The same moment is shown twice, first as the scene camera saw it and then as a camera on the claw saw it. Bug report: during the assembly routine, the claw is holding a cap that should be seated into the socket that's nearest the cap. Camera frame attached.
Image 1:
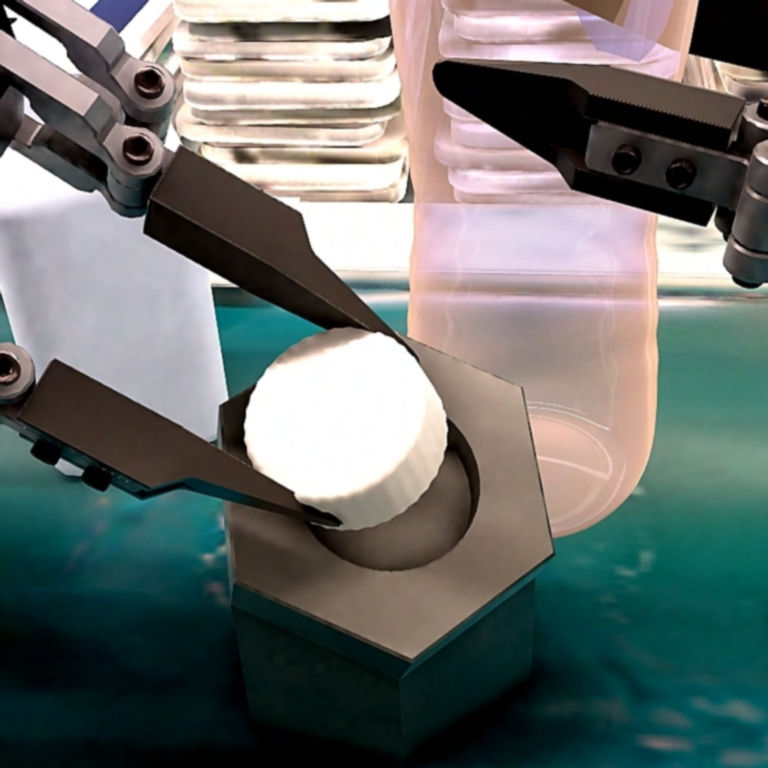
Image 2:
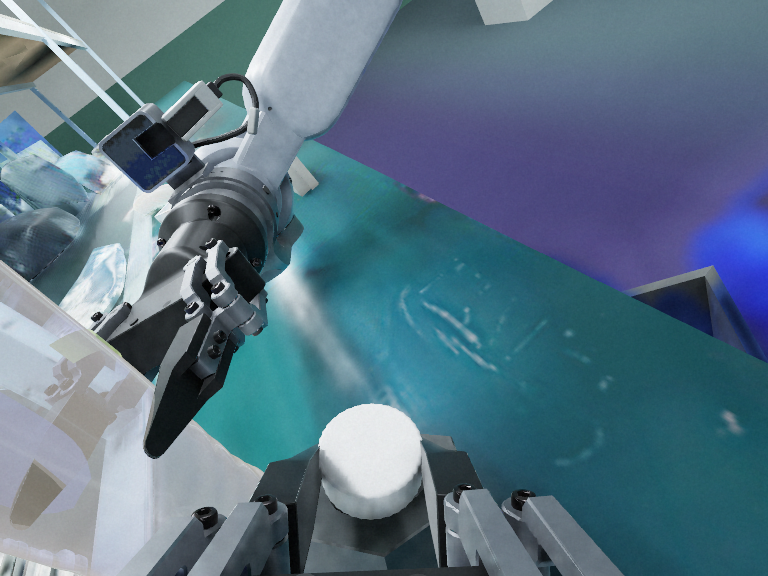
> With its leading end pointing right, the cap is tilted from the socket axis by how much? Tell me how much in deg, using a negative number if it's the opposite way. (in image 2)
-5
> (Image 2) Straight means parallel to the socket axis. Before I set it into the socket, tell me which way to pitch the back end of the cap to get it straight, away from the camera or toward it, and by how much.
Away from the camera by 27°
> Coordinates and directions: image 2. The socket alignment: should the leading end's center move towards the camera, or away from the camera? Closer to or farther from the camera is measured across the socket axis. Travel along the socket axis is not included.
away
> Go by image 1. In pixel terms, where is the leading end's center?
(358, 442)
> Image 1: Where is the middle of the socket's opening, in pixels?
(386, 478)
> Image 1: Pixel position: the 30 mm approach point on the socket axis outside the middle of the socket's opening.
(411, 420)
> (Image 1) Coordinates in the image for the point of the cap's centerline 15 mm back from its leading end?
(331, 410)
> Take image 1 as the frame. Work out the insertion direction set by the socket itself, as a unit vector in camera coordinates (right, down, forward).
[-0.15, 0.42, 0.89]
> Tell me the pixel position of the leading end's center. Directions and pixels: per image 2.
(372, 469)
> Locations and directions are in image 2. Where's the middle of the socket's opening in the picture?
(377, 480)
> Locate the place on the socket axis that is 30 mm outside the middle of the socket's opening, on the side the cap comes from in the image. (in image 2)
(360, 410)
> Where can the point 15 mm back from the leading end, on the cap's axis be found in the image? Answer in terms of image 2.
(370, 446)
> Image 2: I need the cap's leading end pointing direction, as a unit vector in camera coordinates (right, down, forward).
[0.03, 0.77, 0.64]
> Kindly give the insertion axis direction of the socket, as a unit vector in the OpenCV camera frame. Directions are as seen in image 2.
[0.21, 0.95, 0.25]
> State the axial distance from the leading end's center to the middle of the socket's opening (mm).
10 mm
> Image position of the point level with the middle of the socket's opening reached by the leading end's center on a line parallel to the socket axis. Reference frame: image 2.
(378, 493)
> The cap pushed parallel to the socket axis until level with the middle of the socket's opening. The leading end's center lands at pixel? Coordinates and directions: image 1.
(352, 462)
